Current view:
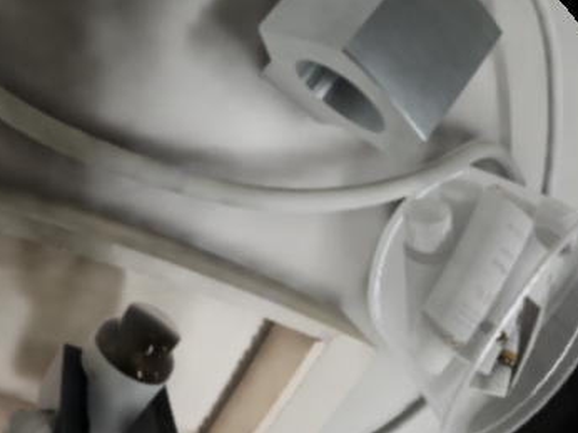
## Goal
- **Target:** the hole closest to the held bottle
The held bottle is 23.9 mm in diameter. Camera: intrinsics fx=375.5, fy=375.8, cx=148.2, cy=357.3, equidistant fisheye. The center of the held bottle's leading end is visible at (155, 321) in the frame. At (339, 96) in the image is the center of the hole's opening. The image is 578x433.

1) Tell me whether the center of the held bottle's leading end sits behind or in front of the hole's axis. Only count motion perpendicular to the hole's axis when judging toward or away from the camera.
in front

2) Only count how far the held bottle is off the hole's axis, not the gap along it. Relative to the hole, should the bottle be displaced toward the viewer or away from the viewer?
Away from the viewer

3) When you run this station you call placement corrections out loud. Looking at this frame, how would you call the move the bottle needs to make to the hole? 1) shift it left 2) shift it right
2
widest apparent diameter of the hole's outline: 112 px
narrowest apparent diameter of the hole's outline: 32 px
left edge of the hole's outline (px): (294, 63)
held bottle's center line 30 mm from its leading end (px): (101, 396)
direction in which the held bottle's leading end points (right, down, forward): [0.52, -0.70, -0.49]
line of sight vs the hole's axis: 71 degrees
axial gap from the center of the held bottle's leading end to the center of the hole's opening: 73 mm
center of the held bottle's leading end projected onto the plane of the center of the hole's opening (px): (338, 85)
